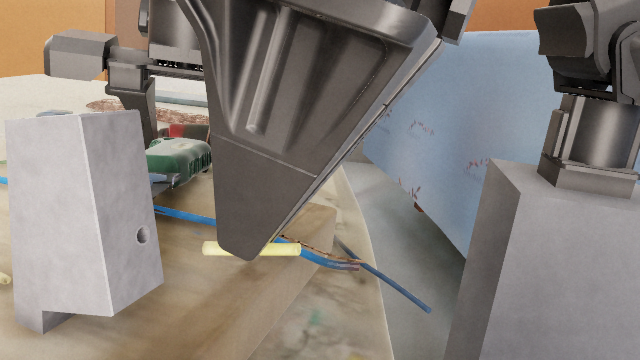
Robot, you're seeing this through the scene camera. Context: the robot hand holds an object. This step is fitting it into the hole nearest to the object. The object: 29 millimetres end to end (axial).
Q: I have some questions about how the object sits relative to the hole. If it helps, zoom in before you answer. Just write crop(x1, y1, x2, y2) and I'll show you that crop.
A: crop(120, 130, 350, 360)
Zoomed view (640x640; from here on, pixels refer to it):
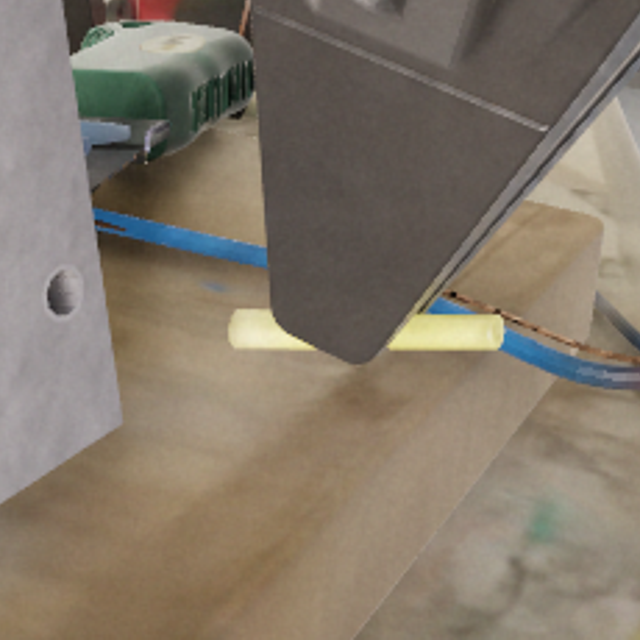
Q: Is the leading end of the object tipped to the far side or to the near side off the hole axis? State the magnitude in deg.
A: 0°
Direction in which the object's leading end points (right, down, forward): [-0.95, 0.03, 0.31]
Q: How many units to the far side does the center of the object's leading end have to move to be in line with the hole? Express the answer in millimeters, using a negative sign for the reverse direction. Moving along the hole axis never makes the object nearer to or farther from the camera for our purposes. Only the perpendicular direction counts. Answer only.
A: -6
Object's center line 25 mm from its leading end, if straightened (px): (464, 335)
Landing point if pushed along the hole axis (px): (99, 323)
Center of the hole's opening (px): (63, 293)
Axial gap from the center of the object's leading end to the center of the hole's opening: 17 mm
